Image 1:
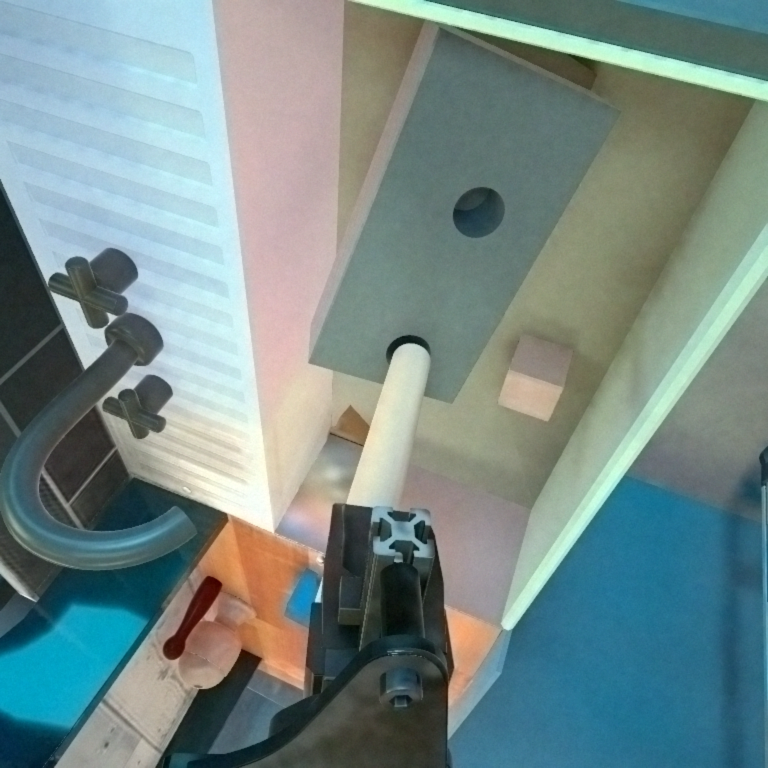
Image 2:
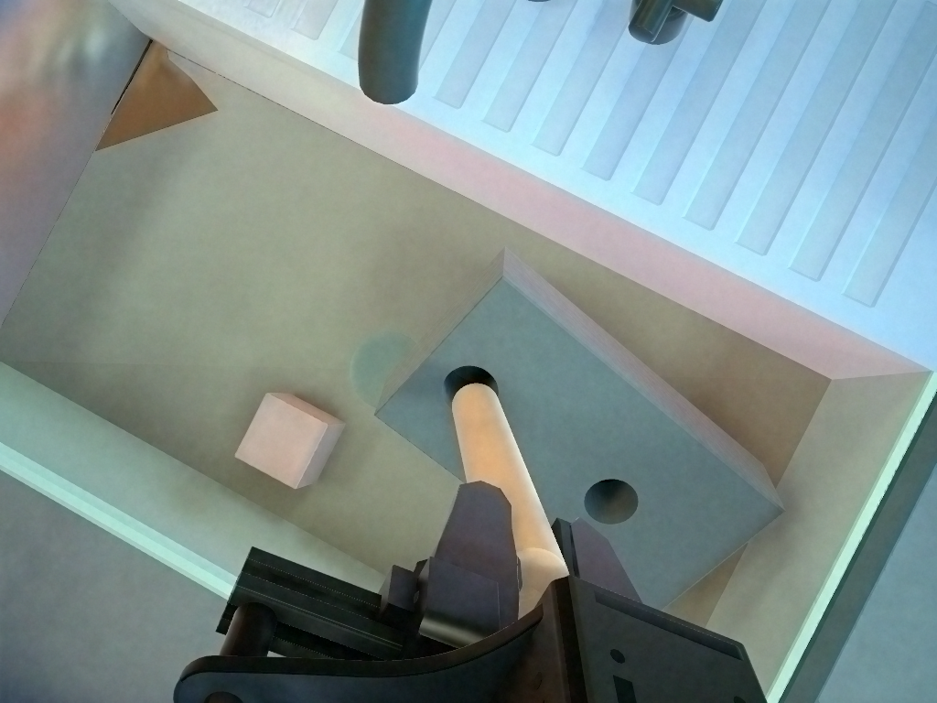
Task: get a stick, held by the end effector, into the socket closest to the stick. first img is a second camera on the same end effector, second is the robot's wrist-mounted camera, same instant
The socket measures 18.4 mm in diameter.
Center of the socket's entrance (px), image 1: (408, 354)
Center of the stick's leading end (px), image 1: (411, 359)
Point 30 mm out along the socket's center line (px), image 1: (415, 400)
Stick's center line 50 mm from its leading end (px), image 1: (391, 436)
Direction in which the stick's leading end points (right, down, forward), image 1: [0.17, -0.53, 0.83]
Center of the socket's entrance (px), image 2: (470, 391)
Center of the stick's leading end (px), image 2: (475, 405)
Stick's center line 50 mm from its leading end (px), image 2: (493, 461)
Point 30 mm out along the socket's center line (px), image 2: (464, 437)
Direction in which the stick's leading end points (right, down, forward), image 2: [-0.09, -0.22, 0.97]
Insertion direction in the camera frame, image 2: [0.06, -0.40, 0.91]
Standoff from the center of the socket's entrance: 7.4 mm
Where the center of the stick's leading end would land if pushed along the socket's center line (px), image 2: (476, 395)
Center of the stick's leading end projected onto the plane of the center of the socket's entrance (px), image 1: (409, 349)
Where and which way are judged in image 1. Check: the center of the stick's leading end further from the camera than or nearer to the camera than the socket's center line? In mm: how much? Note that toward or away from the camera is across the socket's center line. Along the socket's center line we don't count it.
Nearer, 2.3 mm
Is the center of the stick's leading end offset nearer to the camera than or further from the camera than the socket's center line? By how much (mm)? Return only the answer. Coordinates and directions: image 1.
Nearer, 2.3 mm
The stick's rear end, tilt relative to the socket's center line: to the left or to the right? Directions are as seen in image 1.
Left
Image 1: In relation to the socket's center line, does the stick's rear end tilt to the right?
No
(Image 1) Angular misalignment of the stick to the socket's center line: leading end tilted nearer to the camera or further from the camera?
Further
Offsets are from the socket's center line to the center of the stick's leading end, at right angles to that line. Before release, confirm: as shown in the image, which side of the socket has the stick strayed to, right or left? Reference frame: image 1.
Right
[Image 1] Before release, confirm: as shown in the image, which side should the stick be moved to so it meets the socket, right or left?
Left
